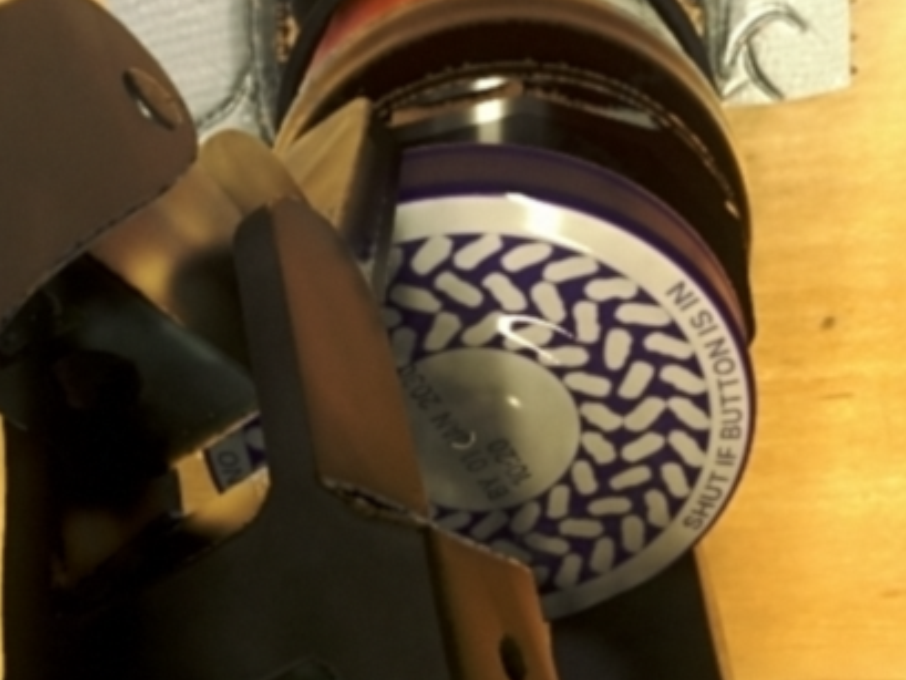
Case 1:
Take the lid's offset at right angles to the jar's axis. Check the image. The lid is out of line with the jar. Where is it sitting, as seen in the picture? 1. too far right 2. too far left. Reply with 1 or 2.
2

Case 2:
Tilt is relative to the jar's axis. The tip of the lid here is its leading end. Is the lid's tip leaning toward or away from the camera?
It's leaning toward the camera.

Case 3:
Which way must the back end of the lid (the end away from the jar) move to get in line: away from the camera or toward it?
Toward it

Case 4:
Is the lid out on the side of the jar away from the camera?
Yes

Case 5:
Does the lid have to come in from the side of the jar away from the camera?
Yes

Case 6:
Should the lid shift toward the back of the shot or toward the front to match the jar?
Toward the front
